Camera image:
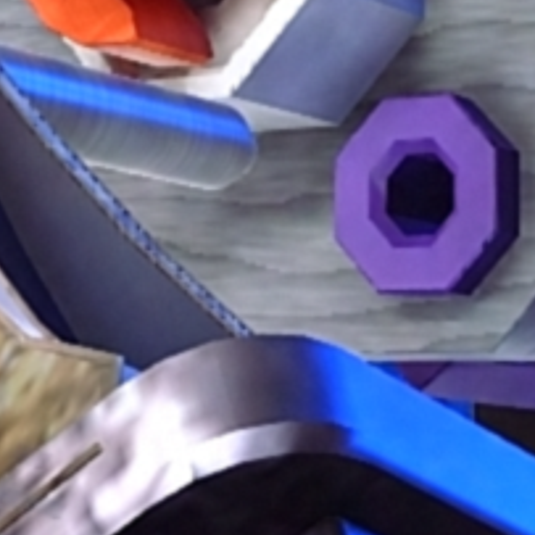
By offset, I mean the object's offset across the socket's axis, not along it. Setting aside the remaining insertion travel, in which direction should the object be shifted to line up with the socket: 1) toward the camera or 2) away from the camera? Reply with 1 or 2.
2
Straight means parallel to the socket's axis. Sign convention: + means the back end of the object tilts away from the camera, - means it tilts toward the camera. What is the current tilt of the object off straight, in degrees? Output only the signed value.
-4
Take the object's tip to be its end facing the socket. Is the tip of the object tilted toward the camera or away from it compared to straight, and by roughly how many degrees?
Away from the camera, 4°
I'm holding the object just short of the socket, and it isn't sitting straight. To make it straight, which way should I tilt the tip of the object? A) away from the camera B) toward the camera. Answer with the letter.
B
